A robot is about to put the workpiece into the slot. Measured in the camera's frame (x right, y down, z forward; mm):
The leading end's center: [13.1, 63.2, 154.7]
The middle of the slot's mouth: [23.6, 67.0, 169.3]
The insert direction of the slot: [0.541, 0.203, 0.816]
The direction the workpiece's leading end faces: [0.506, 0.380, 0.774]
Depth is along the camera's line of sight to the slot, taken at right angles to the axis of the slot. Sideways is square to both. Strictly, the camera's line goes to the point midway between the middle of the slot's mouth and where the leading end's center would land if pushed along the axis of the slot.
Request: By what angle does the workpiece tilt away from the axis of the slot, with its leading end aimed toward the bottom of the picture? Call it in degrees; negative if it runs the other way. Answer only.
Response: 9.5
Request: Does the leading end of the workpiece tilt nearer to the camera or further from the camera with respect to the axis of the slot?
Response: Further
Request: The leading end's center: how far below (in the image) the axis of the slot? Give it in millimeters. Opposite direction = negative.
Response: -0.4
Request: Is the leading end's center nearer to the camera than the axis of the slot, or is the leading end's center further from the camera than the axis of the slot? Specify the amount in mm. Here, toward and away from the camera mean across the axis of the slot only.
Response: 0.6 mm further
